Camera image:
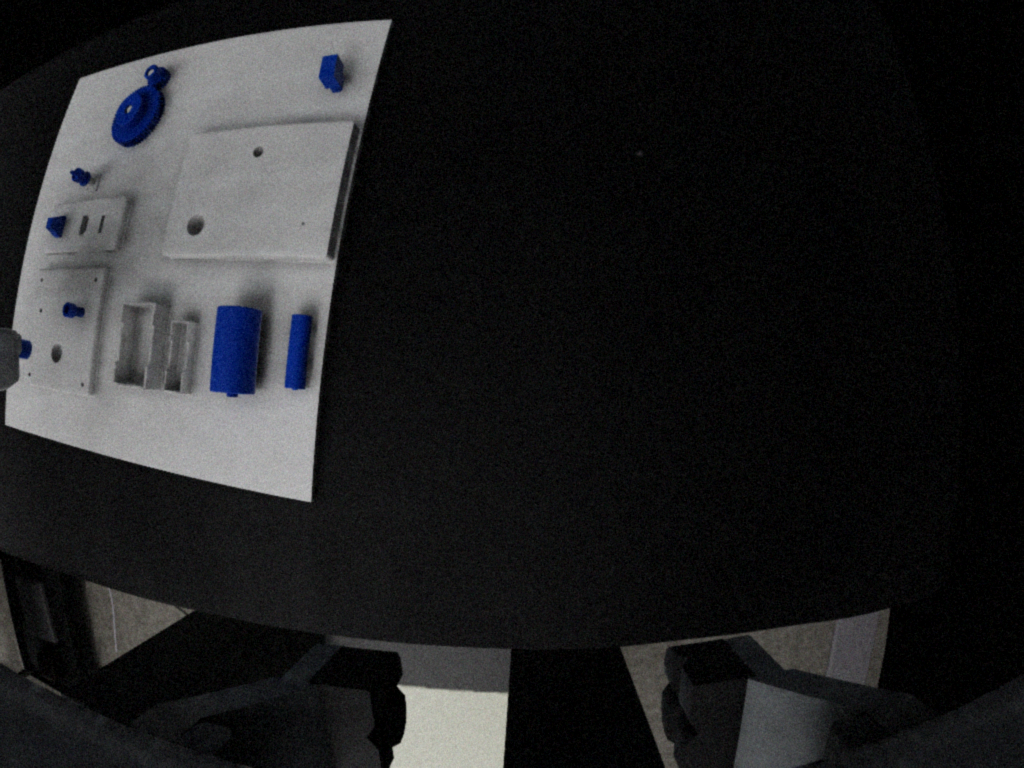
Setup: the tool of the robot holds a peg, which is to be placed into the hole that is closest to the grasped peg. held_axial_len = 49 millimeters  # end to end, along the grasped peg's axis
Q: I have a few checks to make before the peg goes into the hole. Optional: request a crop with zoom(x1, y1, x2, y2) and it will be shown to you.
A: zoom(0, 290, 100, 390)
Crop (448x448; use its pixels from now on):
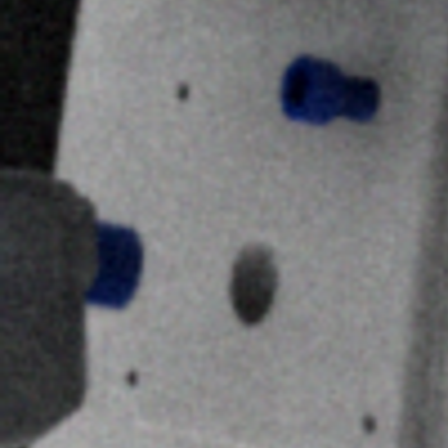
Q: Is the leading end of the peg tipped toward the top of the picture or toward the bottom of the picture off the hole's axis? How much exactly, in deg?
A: 4° down
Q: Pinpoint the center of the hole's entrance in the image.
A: x=252, y=281
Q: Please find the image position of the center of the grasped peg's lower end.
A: x=123, y=268
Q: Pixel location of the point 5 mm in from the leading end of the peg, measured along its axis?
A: x=104, y=264
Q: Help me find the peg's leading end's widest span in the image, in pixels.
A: 85
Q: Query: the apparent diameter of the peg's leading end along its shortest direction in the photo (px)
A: 40
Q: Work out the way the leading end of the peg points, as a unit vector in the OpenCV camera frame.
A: [0.04, 0.10, 0.99]
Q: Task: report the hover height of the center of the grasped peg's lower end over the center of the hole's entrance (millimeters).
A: 35.8
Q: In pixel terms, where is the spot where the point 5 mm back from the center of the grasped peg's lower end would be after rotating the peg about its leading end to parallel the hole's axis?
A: x=104, y=266
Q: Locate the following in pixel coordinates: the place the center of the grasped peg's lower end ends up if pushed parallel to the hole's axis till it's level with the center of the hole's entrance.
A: x=252, y=282
